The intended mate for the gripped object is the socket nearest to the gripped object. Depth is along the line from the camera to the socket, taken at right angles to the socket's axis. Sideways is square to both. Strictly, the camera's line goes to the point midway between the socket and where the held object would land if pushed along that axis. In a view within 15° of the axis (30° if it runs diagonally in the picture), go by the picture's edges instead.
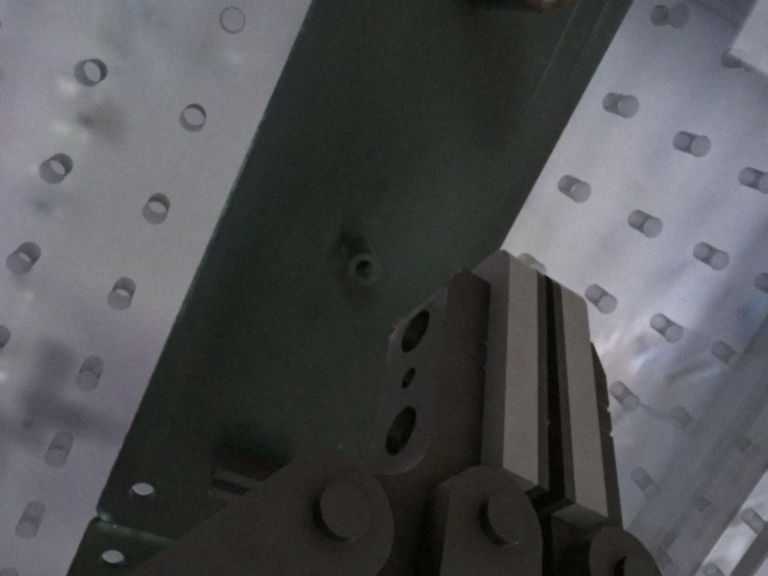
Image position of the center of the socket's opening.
[364, 269]

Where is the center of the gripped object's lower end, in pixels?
[396, 321]

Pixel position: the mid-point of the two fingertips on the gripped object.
[498, 336]

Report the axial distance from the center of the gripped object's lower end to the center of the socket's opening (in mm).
34.4 mm

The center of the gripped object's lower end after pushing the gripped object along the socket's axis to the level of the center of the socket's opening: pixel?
[370, 266]

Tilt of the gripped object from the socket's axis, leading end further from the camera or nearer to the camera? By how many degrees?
Can't tell exactly from this view: somewhere between 37° nearer and 28° further. A closer look or another angle would help.

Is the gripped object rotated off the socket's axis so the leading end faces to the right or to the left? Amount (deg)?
Can't tell exactly from this view: somewhere between 41° left and 24° right. I'd look again from closer, or from another side.

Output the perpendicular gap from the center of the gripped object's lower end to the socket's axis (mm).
1.7 mm
